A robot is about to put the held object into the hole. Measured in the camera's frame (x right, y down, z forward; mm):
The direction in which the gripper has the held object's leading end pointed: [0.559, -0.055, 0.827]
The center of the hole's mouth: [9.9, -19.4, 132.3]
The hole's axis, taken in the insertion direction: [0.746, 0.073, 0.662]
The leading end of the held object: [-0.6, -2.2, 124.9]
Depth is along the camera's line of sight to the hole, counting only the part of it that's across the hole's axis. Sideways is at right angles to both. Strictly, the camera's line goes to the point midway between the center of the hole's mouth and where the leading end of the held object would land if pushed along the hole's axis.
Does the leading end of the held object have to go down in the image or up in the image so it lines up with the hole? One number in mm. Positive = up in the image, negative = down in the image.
+18
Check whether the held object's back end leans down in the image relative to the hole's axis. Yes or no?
yes
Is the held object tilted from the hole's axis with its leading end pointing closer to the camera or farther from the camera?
farther
